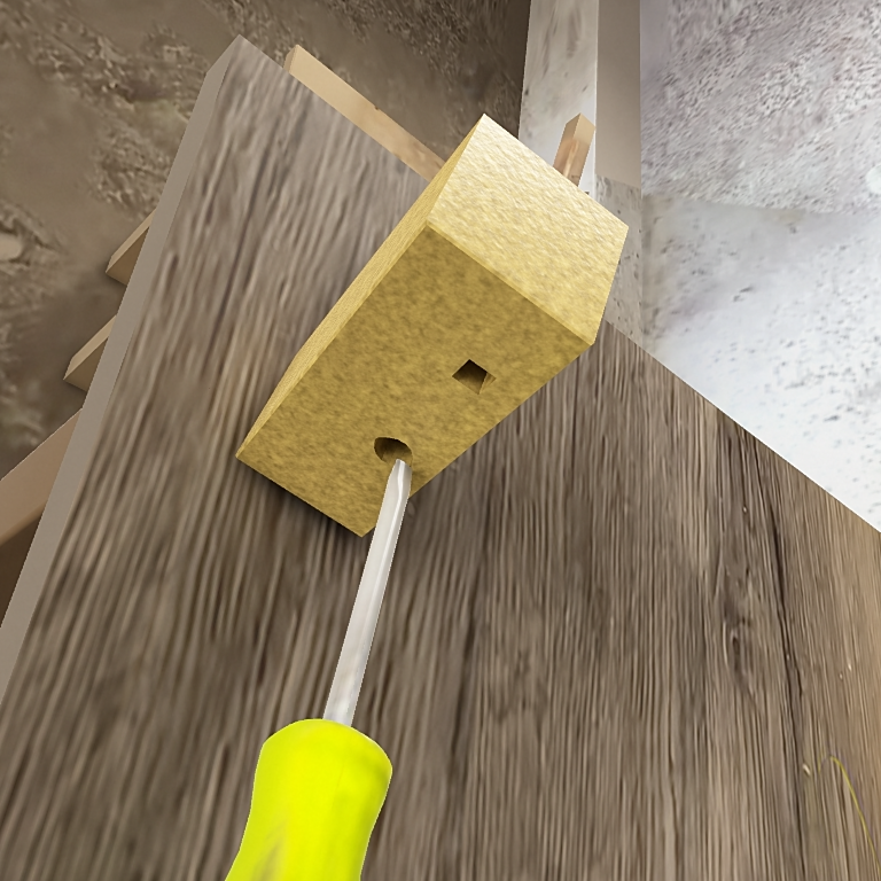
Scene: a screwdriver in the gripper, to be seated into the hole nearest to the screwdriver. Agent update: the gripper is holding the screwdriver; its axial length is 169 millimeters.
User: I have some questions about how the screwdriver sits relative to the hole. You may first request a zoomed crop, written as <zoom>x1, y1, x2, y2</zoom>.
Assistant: <zoom>300, 410, 490, 600</zoom>
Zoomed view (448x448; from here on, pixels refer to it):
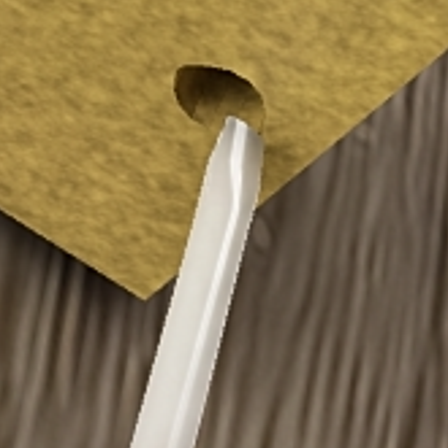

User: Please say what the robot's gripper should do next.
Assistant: Swing the screwdriver's back end 6° left and 11° away from the camera, pivoting on its leading end. Shift the screwdriver 3.5 mm left. Then push it straight in.

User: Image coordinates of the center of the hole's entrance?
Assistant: (219, 100)

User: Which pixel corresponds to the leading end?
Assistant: (246, 129)

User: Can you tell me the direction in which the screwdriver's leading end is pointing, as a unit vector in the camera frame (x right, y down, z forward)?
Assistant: [0.14, -0.62, 0.77]

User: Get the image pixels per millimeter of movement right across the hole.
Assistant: 10.4

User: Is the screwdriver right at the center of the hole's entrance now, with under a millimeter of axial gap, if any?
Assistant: Yes

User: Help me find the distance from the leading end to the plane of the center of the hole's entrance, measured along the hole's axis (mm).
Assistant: 0.8

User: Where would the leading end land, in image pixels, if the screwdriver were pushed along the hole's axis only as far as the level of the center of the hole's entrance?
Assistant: (248, 123)

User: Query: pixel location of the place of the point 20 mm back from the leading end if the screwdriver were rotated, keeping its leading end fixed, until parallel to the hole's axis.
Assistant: (176, 287)
